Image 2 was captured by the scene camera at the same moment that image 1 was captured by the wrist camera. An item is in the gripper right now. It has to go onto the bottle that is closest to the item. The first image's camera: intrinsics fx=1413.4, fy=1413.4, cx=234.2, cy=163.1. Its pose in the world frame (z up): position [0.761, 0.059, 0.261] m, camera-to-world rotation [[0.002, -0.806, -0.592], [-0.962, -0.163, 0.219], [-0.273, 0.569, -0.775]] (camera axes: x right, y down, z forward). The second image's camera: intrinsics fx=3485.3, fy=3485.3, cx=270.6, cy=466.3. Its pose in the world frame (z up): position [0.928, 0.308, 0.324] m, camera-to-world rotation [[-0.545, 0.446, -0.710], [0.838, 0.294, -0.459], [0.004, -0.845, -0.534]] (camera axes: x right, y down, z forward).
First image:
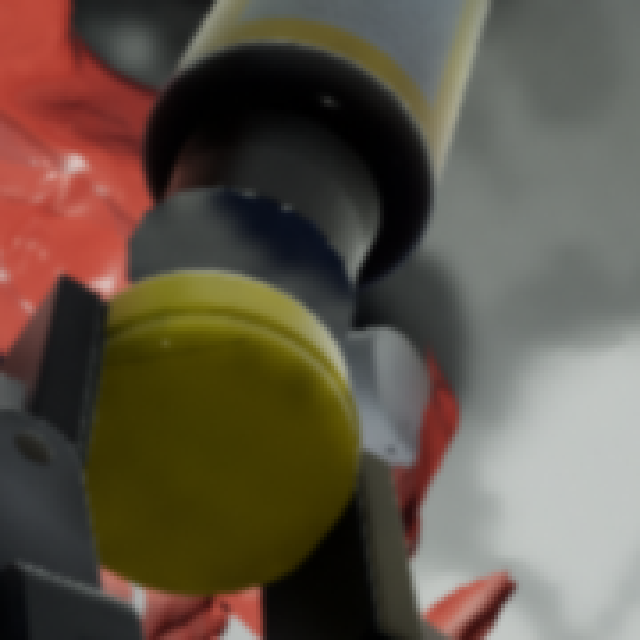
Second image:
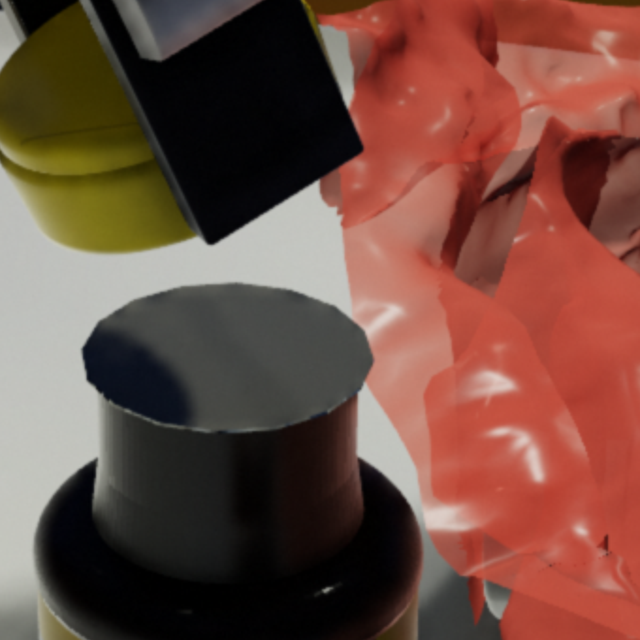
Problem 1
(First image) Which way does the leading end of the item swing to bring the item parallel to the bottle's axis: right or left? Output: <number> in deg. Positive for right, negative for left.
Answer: 11

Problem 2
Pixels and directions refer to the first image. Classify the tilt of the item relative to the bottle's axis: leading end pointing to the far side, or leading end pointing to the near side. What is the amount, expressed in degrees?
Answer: far side, 19°

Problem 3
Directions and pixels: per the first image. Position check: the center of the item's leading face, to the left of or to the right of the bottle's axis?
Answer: right

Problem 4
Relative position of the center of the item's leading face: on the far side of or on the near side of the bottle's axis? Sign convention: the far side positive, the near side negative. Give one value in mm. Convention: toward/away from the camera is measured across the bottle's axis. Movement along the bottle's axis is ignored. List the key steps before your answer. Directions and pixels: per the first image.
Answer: The first image: leading end at x=201, y=405, bottle at x=238, y=286
The second image: leading end at x=185, y=151, bottle at x=227, y=354
Let g be the gap along the axis, d the offset away from the first image's camera, and s the offset to the right in the first image
s ≈ 1.7 mm
In the first image it looks 16.3 mm out along the axis: 0.69 g + 0.72 d = 16.3
In the second image it looks -4.9 mm across the axis (right is positive): 0.77 d - 0.64 s = -4.9
Solving: g = 28.8 mm, d = -5.0 mm
So: -5.0

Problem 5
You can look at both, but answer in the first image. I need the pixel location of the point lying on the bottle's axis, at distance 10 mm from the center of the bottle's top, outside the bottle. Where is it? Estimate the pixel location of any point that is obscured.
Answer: x=219, y=330

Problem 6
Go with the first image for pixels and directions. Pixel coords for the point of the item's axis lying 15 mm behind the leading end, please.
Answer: x=198, y=470

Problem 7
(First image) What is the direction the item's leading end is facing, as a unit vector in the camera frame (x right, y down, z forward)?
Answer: [0.00, -0.37, 0.93]

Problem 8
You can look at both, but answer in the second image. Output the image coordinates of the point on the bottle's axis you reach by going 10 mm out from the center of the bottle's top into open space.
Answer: x=227, y=283

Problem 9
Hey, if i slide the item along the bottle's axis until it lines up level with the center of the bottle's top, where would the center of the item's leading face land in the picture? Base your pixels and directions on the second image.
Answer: x=187, y=361

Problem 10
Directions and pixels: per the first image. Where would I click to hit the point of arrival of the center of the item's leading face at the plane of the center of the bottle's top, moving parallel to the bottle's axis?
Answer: x=257, y=268
